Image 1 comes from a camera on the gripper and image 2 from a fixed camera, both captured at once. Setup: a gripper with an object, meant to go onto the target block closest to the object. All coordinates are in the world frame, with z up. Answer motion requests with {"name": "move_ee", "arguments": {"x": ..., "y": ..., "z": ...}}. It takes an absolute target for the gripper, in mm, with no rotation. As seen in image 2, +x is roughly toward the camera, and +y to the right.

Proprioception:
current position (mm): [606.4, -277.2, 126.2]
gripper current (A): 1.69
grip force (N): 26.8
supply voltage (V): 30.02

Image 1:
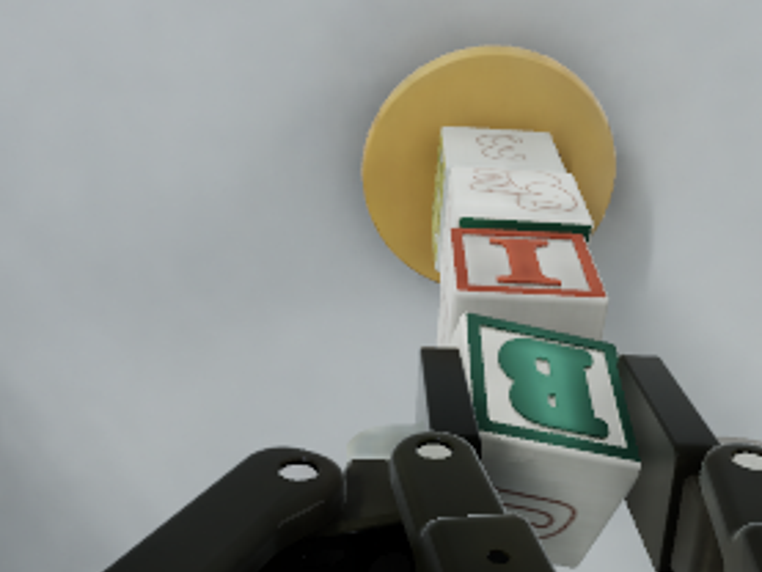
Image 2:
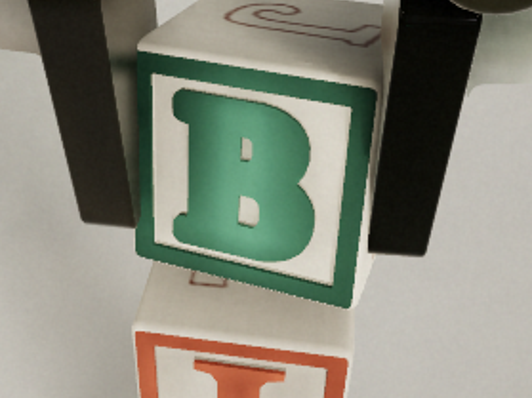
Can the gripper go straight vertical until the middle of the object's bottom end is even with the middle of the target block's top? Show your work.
Now at [606.4, -277.2, 126.2]
Move by [0.0, 0.0, -6.8]
x: 606.4 + 0.0 = 606.4
y: -277.2 + 0.0 = -277.2
z: 126.2 - 6.8 = 119.4
Answer: {"name": "move_ee", "arguments": {"x": 606.4, "y": -277.2, "z": 119.4}}
